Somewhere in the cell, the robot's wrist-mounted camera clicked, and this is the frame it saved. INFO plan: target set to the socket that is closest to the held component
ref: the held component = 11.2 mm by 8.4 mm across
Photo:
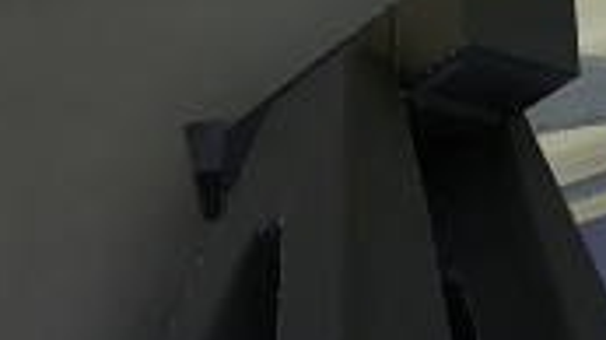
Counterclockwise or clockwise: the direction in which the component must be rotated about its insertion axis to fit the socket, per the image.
counterclockwise

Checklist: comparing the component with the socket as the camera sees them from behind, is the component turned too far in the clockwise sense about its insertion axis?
Yes

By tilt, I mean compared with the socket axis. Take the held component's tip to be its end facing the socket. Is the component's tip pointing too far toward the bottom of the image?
Yes

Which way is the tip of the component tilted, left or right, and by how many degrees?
Left, 11 degrees

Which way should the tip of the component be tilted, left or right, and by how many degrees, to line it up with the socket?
Right, 11 degrees

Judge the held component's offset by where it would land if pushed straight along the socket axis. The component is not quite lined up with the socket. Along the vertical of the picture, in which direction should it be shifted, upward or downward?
Upward

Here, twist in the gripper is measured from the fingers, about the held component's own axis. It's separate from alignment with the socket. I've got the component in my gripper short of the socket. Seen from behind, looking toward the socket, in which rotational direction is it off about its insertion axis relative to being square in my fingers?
Counter-clockwise
